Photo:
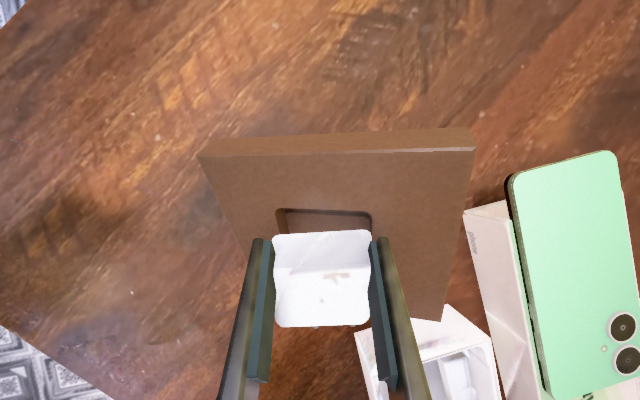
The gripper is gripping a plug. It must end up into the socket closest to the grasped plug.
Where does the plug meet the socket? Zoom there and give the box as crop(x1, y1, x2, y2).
crop(240, 150, 440, 350)
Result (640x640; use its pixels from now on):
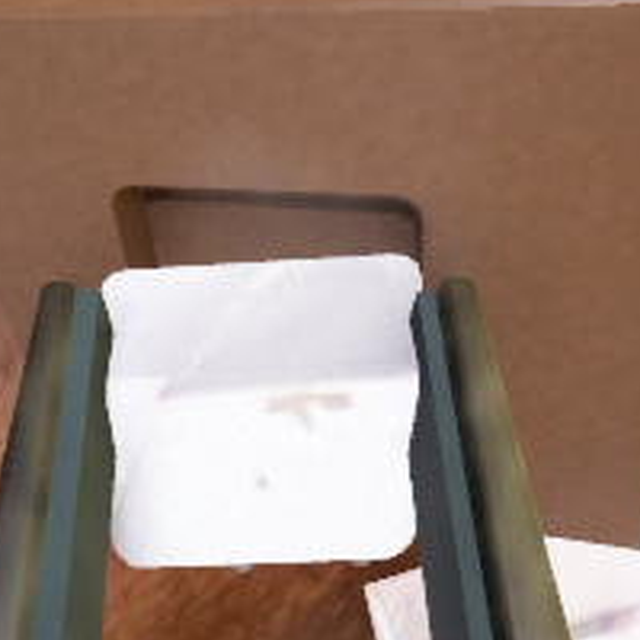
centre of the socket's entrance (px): [269, 303]
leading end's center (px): [260, 355]
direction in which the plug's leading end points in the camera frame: [0.01, -0.61, 0.79]
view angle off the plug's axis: 50.7 degrees
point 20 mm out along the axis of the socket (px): [235, 408]
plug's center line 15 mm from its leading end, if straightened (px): [234, 439]
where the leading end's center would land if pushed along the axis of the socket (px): [273, 315]
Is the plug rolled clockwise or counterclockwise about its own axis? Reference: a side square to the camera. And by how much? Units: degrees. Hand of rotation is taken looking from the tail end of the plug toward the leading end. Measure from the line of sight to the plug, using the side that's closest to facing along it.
5.3 degrees counterclockwise
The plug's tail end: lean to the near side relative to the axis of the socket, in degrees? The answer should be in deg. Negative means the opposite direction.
3.5
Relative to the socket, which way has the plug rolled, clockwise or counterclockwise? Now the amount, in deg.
3.9 degrees clockwise
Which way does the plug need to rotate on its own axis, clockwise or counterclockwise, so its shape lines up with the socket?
counterclockwise
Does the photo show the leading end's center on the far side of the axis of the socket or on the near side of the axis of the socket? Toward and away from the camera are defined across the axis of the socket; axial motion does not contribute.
far side
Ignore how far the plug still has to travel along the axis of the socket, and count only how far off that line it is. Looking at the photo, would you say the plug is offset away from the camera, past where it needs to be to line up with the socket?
Yes
